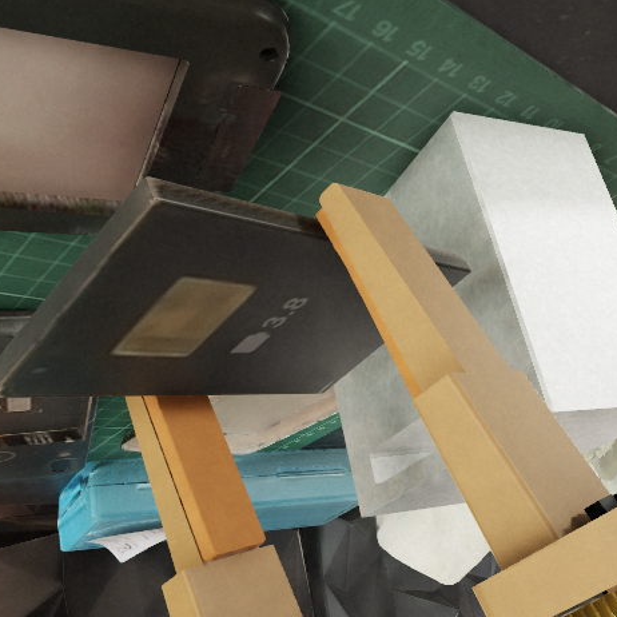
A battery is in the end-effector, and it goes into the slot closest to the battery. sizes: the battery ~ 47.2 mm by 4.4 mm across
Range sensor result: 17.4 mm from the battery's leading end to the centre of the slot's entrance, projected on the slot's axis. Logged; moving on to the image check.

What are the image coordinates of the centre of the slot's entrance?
(421, 438)

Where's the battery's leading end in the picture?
(389, 329)

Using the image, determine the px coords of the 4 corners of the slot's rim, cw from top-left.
(368, 452), (475, 379), (487, 419), (376, 486)

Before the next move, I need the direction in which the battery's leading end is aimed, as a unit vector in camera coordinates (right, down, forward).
[0.62, 0.09, 0.78]

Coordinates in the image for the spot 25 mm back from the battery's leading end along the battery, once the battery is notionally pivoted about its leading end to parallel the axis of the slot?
(282, 329)

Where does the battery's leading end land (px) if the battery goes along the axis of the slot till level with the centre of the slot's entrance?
(455, 329)

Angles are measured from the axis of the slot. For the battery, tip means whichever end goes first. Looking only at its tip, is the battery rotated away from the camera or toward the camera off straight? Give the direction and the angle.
Away from the camera, 22°

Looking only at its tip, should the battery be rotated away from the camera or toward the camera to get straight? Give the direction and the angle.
Toward the camera, 22°

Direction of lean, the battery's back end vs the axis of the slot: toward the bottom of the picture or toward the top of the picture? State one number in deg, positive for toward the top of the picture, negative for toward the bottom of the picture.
1

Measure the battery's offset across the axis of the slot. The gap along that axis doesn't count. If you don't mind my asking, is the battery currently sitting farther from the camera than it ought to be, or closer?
closer

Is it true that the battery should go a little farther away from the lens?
Yes

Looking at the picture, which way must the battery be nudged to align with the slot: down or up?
Down

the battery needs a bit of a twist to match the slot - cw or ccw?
cw

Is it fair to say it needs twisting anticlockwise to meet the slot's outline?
No
